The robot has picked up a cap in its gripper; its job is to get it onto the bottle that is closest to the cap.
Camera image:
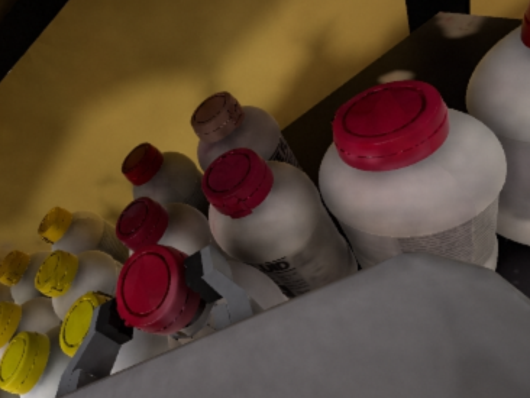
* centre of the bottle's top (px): (182, 297)
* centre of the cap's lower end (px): (165, 291)
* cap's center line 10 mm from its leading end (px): (153, 287)
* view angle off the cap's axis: 39 deg
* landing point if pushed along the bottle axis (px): (173, 296)
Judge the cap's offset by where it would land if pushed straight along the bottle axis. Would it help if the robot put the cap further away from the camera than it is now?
No
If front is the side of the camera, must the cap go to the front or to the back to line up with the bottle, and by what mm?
To the front, 6.8 mm.
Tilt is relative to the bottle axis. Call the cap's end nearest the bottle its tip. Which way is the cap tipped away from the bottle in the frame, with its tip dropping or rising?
rising
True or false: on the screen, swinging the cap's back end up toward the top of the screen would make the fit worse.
False
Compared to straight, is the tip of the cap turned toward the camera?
No
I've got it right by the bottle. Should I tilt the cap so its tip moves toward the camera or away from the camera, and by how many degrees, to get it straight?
Tip toward the camera, 7°
